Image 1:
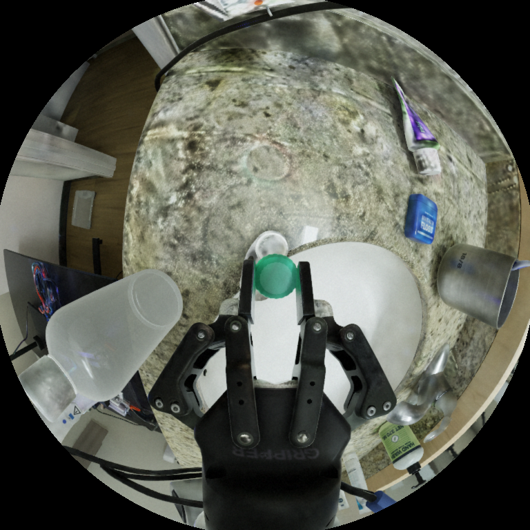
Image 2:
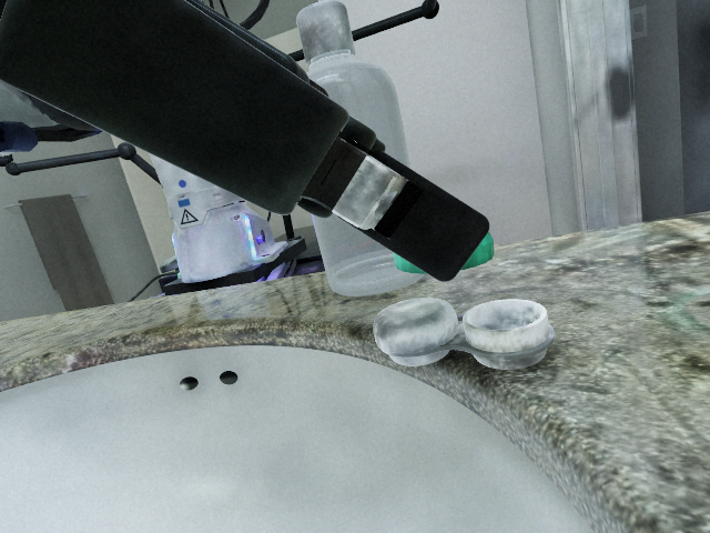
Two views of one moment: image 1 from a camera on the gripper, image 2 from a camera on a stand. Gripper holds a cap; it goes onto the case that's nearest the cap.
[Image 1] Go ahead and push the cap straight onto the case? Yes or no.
No. Swing the cap's tail end 3° toward the bottom of the picture, pivoting on its leading end. Move the cap 1.6 mm to the left and 16.4 mm toward the top of the picture. Then slide it straight on.
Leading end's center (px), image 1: [275, 275]
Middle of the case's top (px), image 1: [271, 249]
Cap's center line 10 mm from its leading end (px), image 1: [276, 278]
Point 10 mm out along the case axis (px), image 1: [272, 250]
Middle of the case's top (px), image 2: [503, 313]
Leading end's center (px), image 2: [443, 260]
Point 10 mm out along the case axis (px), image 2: [498, 286]
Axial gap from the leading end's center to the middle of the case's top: 22.8 mm
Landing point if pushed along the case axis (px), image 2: [454, 323]
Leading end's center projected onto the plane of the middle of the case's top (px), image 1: [273, 268]
